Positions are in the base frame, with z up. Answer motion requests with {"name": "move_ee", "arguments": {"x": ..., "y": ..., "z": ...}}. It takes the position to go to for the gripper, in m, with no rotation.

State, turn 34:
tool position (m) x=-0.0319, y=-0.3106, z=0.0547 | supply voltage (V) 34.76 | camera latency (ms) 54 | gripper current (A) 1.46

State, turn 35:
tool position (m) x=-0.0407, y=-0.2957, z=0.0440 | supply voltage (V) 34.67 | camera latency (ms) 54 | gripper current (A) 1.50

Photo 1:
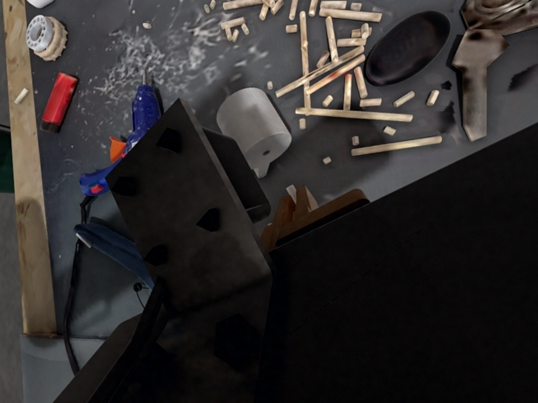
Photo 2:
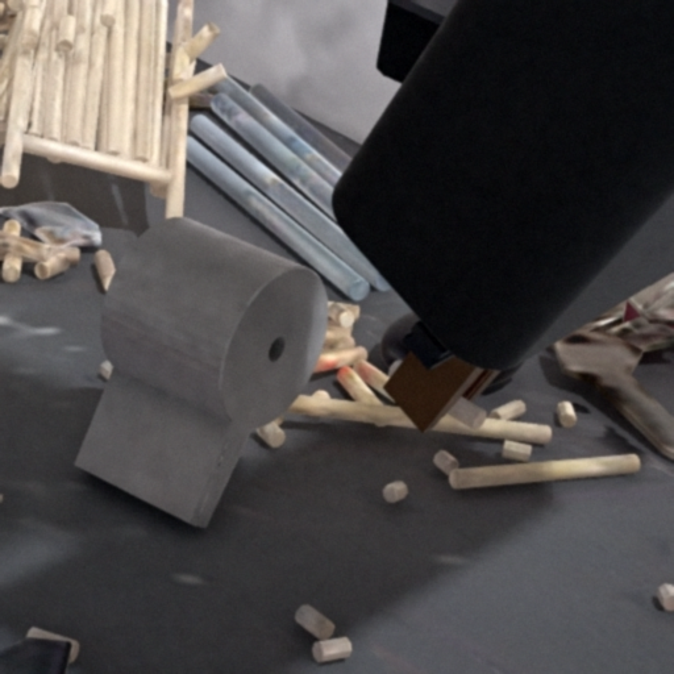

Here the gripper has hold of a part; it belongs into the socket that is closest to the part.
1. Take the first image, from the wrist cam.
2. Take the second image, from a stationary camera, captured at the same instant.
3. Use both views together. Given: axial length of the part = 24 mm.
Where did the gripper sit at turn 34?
x=-0.0319, y=-0.3106, z=0.0547
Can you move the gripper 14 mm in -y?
{"name": "move_ee", "arguments": {"x": -0.0407, "y": -0.3097, "z": 0.0440}}
